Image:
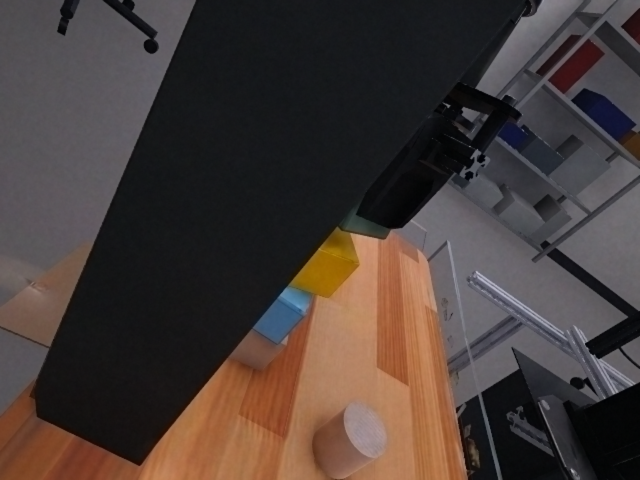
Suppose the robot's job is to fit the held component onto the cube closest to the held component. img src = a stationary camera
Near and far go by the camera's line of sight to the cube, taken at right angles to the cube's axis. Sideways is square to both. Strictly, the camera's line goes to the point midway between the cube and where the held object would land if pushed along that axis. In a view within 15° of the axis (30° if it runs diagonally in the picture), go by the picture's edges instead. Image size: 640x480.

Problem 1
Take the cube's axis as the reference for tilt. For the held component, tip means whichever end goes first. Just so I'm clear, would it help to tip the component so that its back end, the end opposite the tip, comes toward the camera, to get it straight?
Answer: Yes

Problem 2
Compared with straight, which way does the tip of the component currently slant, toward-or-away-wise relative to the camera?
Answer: Toward the camera

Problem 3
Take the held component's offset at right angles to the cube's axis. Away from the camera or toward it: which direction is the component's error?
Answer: Away from the camera.

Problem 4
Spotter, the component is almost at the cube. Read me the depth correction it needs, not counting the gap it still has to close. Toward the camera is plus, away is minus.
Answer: +1.8 mm

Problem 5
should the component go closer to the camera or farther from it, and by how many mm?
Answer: closer to the camera, 1.8 mm

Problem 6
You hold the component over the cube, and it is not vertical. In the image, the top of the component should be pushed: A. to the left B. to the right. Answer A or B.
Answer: B

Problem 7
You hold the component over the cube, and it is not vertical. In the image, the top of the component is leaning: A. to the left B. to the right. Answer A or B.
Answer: A
